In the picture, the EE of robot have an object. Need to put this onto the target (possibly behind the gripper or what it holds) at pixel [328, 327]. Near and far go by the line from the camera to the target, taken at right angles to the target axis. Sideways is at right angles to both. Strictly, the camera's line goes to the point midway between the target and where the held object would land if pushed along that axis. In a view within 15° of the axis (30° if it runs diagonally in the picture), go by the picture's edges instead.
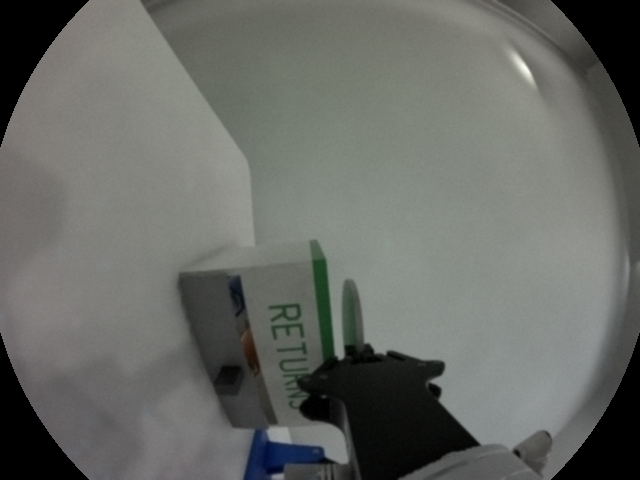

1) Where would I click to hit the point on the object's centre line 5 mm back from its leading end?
(352, 330)

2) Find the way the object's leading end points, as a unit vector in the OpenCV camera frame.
[-1.00, 0.04, -0.02]

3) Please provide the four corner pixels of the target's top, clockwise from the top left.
(317, 238), (326, 258), (341, 423), (329, 358)

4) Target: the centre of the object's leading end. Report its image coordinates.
(347, 330)

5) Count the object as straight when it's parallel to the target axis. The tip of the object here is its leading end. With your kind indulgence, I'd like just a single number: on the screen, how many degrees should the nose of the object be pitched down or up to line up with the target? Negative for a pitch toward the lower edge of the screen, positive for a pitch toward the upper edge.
-4°

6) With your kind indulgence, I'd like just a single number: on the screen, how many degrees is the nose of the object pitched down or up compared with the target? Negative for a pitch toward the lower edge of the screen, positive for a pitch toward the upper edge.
+4°

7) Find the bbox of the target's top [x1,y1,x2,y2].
[317, 238, 341, 423]

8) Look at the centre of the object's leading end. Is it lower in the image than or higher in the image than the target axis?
Lower

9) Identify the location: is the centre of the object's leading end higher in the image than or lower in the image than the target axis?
Lower

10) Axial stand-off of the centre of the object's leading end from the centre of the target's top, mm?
18 mm

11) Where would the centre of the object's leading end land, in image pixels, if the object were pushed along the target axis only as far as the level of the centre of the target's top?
(329, 333)
